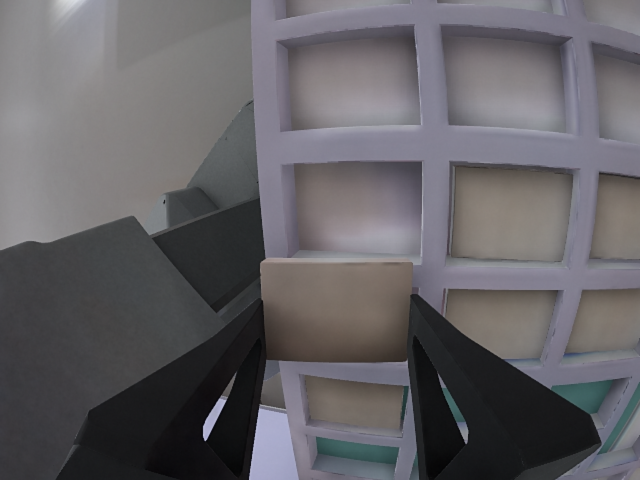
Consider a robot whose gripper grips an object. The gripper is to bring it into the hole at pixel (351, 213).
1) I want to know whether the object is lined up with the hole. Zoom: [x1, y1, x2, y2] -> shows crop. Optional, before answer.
[130, 120, 470, 460]
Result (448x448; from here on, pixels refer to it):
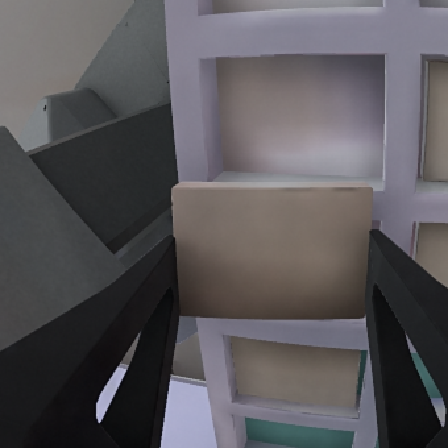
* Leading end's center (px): [272, 246]
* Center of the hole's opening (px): [291, 123]
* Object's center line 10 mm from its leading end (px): [271, 257]
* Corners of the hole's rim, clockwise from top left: [199, 58], [387, 53], [384, 192], [208, 184]
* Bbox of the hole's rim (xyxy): [199, 53, 387, 192]
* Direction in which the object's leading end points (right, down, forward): [0.08, -0.10, 0.99]
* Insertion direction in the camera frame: [0.28, -0.27, 0.92]
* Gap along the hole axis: 0.018 m
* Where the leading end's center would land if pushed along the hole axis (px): [285, 221]
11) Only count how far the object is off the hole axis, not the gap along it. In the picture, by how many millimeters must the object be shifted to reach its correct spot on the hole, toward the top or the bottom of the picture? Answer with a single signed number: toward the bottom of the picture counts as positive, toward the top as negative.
-32 mm
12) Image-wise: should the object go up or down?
Up
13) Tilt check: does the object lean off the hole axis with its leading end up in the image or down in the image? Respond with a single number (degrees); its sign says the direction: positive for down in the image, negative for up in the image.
+11
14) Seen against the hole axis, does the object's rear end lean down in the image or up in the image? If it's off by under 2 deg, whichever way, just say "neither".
Up
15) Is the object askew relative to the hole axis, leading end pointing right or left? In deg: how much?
12 deg left
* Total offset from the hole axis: 0.032 m
